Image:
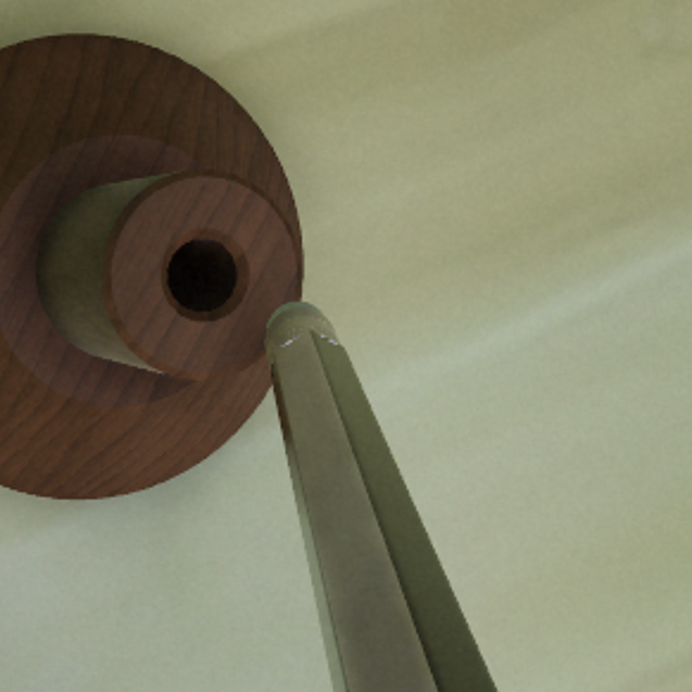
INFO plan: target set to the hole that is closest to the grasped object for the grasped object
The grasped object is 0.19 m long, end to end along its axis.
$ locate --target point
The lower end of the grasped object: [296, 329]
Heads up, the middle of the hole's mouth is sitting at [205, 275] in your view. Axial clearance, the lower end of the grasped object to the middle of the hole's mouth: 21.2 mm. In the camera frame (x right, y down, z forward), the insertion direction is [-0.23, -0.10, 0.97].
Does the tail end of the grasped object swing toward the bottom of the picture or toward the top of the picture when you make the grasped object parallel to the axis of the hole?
up
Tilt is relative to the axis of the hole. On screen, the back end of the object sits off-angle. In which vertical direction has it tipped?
Down
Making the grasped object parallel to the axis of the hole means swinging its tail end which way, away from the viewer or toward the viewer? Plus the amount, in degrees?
18 degrees away
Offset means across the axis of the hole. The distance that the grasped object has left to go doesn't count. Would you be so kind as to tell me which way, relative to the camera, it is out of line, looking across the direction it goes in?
Away from the camera
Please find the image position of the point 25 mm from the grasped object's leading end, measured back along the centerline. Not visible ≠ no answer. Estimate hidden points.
[313, 382]
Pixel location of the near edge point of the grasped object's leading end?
[266, 324]
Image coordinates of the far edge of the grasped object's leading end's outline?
[326, 333]
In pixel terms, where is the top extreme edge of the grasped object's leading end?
[299, 299]
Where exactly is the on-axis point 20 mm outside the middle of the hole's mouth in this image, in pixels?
[264, 278]
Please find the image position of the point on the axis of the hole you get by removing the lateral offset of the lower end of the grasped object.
[268, 278]
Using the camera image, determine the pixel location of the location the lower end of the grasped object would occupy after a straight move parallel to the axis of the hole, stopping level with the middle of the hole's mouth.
[230, 320]
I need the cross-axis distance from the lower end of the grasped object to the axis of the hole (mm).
6.5
